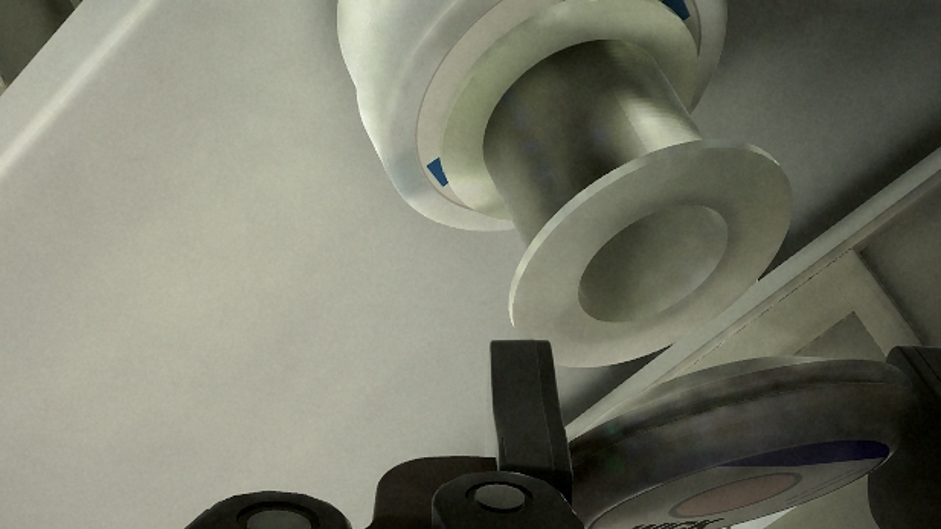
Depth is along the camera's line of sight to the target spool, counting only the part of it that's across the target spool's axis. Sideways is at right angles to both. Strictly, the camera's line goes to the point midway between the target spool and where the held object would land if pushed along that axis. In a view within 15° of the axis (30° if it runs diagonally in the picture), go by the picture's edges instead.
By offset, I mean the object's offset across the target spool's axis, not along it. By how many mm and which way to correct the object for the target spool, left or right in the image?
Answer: 3.0 mm right

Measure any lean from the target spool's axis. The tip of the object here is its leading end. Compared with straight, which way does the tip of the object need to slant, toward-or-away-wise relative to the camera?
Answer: Away from the camera

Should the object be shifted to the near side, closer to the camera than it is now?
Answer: No

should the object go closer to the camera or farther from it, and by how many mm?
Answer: farther from the camera, 18.8 mm

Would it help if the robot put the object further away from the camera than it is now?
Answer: Yes

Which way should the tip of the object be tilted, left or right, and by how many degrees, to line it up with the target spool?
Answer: Left, 11 degrees

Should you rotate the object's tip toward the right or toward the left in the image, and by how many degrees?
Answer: Toward the left, 11°
